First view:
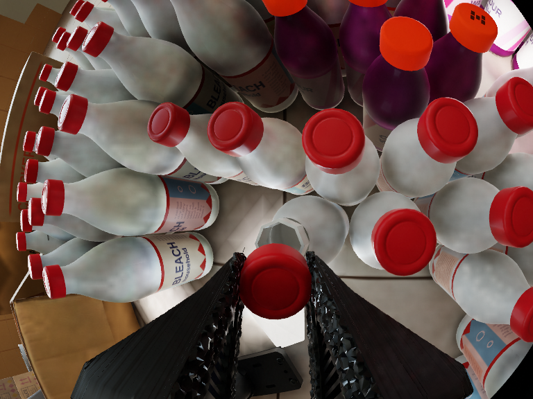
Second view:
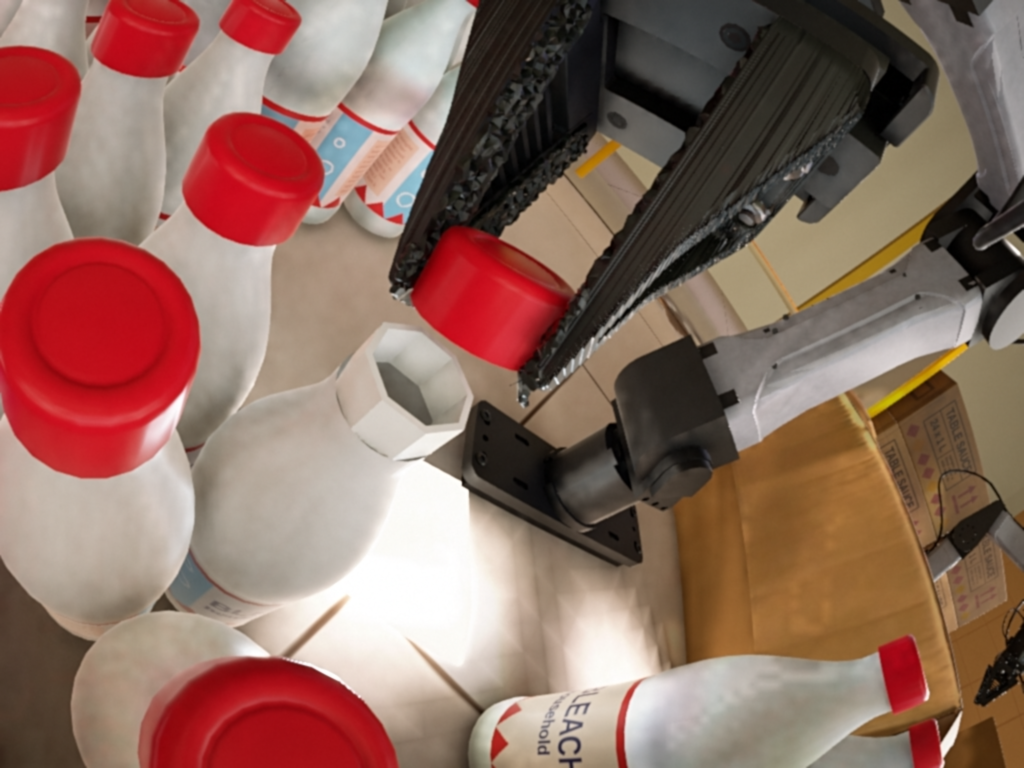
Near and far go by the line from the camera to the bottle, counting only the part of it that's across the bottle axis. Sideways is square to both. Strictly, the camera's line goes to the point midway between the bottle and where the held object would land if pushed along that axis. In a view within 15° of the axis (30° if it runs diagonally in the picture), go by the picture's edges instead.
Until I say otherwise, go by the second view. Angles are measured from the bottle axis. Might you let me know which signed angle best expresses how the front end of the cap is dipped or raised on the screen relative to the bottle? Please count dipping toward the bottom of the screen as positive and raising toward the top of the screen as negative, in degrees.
+19°

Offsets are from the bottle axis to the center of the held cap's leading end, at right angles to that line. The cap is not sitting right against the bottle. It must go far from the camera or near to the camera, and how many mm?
Near to the camera, by 12.5 mm.
